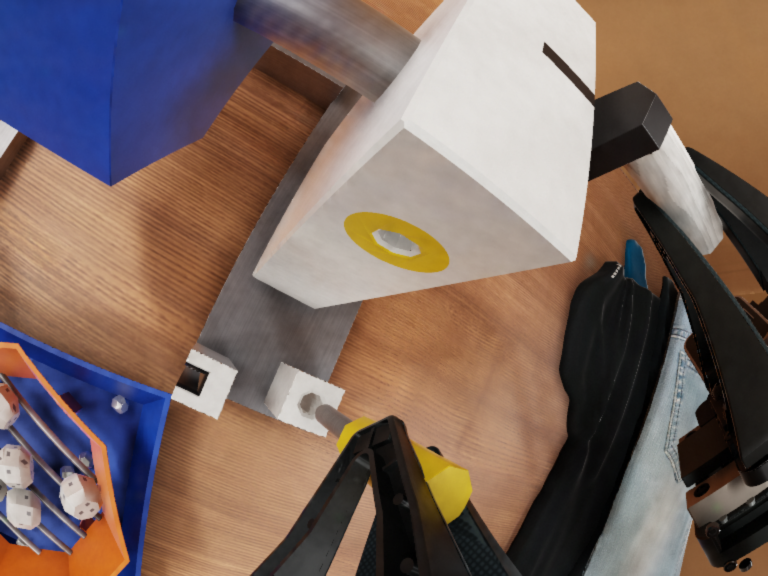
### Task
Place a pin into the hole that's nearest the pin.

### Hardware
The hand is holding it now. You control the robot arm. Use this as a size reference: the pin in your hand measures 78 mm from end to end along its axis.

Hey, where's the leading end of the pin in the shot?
(320, 410)
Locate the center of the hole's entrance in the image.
(312, 404)
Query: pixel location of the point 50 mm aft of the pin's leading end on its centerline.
(383, 457)
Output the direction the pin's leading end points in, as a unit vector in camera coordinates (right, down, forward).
[-0.50, 0.01, 0.87]
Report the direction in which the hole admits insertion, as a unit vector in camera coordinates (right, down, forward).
[-0.45, 0.10, 0.89]
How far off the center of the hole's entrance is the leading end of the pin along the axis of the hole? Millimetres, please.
17.7 mm
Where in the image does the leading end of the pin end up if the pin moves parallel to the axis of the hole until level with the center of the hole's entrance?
(308, 402)
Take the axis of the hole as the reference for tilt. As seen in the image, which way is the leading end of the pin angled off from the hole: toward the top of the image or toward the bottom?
top
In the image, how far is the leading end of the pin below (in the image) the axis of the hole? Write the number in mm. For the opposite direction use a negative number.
-1.1
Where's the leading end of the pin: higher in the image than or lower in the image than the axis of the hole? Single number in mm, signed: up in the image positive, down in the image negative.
1.1
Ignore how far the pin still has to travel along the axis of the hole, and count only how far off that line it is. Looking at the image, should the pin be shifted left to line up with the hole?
No
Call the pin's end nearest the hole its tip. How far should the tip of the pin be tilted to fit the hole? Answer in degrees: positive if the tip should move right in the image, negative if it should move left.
+4°
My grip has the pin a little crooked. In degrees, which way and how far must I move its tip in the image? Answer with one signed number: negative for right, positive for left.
-4°
